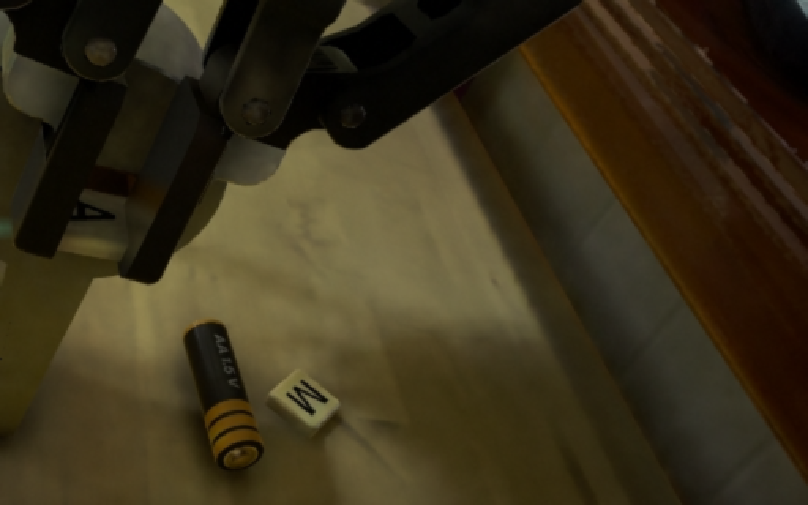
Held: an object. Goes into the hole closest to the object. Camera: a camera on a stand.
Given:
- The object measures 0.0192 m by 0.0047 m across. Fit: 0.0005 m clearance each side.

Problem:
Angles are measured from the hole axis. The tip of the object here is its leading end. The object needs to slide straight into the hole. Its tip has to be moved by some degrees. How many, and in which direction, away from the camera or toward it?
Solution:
6 degrees, toward the camera.
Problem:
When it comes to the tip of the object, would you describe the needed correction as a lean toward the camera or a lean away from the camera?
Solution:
Toward
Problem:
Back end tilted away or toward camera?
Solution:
toward
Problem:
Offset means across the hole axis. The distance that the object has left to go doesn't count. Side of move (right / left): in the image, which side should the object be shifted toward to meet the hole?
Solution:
Right
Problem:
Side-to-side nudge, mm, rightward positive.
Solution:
0.7 mm
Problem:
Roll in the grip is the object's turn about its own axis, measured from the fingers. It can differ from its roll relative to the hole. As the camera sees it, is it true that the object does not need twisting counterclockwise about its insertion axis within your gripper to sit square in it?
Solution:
Yes
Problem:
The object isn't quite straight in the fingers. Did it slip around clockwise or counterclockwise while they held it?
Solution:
It slipped around counterclockwise, 6 degrees.
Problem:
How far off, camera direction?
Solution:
3.0 mm too far from the camera.
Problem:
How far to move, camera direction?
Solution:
3.0 mm toward the camera.
